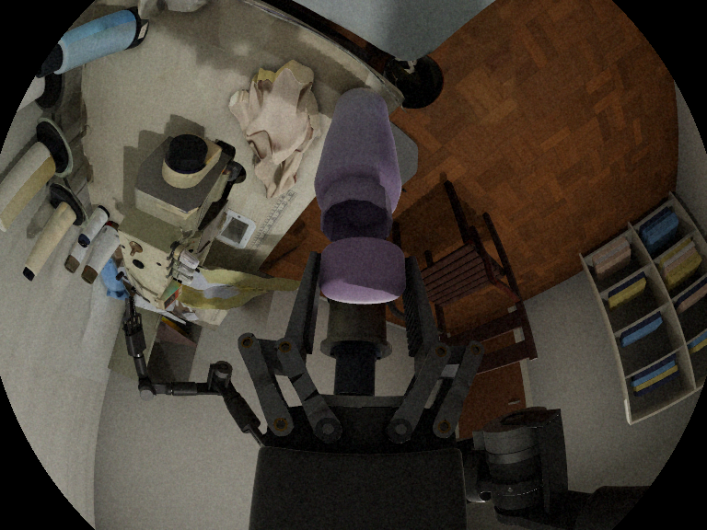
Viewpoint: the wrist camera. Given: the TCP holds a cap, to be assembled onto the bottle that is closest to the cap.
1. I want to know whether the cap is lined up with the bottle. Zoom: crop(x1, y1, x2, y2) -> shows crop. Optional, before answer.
crop(290, 170, 450, 330)
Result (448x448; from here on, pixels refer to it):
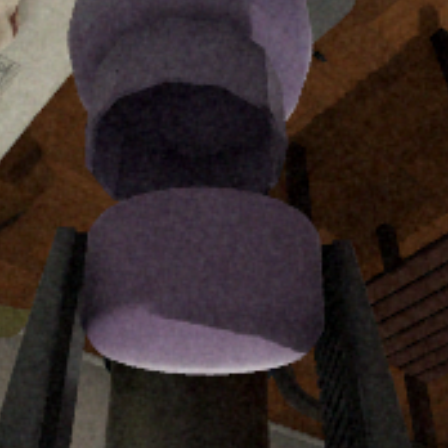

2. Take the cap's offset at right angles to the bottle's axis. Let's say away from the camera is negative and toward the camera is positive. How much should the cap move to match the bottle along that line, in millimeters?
+12.7 mm

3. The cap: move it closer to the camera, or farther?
Closer

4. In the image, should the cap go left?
Yes

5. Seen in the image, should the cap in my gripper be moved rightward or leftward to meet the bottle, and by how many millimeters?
Leftward, 5.2 mm

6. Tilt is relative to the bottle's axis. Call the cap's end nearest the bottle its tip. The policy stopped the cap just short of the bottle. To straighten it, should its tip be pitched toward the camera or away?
Its tip should be pitched away from the camera.

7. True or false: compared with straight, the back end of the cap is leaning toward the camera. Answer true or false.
false

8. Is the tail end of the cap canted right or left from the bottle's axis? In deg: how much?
right, 1°

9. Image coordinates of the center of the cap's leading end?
(203, 240)

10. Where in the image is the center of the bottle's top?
(184, 155)

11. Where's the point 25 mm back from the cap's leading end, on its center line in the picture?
(202, 340)

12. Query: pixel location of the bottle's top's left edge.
(83, 153)

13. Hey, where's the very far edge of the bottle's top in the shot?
(183, 221)

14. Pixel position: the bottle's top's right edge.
(287, 159)

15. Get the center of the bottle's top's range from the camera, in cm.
17.4 cm

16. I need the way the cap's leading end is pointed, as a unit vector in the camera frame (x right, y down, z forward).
[0.03, -0.92, 0.38]

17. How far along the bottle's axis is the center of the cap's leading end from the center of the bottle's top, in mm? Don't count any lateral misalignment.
16.0 mm

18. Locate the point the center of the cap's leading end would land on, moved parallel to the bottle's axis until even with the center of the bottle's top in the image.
(204, 191)

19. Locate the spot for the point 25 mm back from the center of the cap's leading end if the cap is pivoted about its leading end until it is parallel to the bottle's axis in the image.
(201, 329)

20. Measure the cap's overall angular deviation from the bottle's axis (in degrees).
14°
